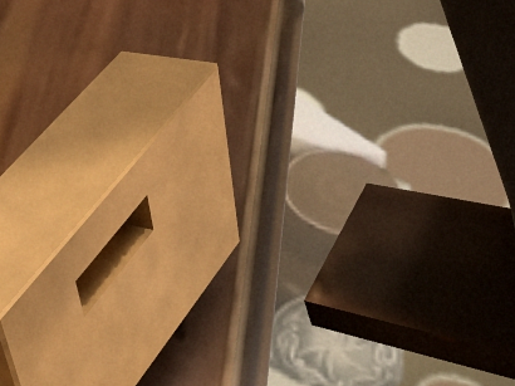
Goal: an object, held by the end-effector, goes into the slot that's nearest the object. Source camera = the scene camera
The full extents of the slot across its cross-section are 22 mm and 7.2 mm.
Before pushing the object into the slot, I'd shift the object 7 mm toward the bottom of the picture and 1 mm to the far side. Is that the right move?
No. Roll the object 15 degrees clockwise, as seen from its back end. Then make that move, and push it straight in.
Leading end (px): (337, 252)
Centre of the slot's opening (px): (116, 254)
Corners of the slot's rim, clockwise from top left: (147, 194), (153, 230), (84, 317), (75, 281)
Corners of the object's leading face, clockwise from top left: (362, 182), (368, 208), (311, 325), (303, 300)
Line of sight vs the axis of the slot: 61 degrees
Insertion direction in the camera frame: [-0.82, -0.22, 0.53]
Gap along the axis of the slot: 34 mm
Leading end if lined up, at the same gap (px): (327, 304)
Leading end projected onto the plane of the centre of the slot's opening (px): (123, 207)
